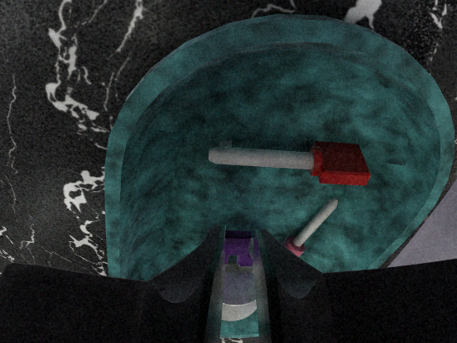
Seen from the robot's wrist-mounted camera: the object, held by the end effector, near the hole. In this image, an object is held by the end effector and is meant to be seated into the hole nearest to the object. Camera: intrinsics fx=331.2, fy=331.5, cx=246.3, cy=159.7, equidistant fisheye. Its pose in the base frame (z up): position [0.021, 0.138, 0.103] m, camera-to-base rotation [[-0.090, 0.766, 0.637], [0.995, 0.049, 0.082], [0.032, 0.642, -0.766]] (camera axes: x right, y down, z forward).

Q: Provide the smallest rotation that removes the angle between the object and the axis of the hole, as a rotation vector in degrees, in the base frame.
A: [0, 1, -1]
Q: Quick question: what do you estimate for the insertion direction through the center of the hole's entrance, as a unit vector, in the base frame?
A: [0.98, 0.00, -0.21]
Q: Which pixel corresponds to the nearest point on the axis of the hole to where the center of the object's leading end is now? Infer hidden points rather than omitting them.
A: (235,267)
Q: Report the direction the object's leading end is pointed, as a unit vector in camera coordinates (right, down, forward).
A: [-0.08, 0.63, 0.77]
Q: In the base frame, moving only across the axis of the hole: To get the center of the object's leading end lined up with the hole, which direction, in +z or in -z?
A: +z
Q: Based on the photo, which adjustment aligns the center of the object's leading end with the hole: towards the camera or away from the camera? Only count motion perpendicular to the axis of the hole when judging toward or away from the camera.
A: Towards
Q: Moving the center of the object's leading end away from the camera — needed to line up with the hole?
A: No
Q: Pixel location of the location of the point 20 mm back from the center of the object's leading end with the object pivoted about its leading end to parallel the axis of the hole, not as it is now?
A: (234,249)
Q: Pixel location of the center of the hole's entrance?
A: (234,268)
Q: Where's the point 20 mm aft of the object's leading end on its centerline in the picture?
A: (234,248)
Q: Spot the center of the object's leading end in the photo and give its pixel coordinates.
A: (232,263)
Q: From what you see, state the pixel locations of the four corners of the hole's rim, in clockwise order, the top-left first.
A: (214,263), (255,264), (256,272), (213,271)
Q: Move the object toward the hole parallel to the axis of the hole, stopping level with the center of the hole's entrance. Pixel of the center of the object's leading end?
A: (232,263)
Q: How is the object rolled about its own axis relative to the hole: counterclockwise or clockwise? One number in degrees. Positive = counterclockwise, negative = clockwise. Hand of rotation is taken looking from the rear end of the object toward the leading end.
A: 1
